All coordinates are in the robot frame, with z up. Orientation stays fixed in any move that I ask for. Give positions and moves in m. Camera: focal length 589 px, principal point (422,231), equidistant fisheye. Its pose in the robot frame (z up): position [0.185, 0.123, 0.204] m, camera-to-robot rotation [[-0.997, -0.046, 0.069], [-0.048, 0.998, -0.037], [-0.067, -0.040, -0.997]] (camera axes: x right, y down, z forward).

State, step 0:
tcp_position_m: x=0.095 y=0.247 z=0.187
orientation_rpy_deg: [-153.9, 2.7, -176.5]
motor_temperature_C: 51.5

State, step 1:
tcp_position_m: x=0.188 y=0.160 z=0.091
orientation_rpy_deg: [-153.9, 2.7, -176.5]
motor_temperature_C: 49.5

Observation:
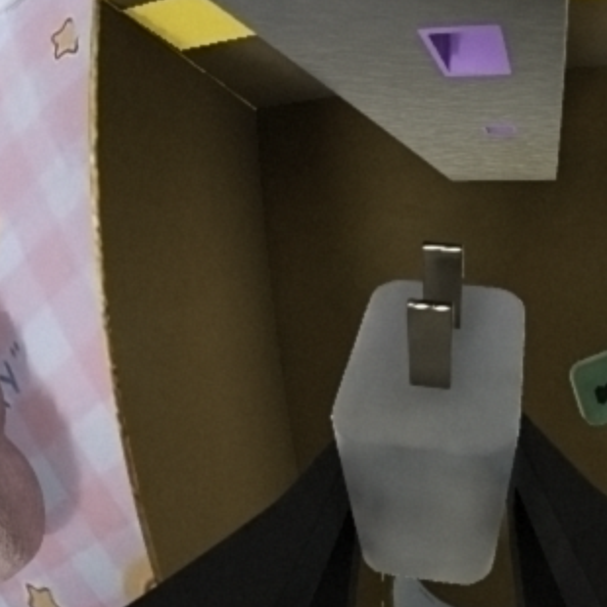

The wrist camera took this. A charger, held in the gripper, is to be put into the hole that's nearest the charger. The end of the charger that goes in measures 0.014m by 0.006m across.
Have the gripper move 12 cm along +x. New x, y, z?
x=0.308 y=0.160 z=0.091
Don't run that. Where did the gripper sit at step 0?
x=0.095 y=0.247 z=0.187
